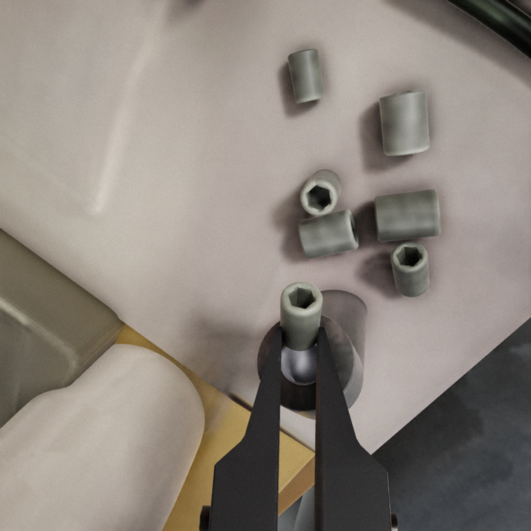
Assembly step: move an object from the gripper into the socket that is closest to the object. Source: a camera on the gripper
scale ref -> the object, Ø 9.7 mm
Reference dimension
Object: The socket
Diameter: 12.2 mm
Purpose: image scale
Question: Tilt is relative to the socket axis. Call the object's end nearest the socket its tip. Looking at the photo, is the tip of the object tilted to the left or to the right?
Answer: To the left.

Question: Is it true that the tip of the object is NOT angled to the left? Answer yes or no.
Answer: no

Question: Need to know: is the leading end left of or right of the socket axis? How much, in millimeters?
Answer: 0 mm

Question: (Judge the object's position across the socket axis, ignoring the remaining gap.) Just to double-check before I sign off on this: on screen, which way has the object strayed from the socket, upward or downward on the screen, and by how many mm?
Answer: Upward, 5 mm

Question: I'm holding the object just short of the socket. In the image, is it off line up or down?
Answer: up

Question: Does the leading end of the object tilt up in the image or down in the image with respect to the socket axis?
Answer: Down

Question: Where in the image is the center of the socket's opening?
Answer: (303, 359)

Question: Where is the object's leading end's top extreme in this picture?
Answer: (298, 320)

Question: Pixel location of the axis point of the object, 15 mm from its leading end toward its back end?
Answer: (301, 300)

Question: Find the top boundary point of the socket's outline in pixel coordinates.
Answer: (303, 336)

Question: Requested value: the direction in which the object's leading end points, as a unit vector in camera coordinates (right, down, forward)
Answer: [0.02, 0.66, 0.75]

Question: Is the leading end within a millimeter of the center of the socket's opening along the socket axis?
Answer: No

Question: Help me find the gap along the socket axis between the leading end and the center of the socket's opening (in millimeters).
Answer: 7 mm

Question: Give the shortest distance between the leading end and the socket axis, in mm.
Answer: 5 mm
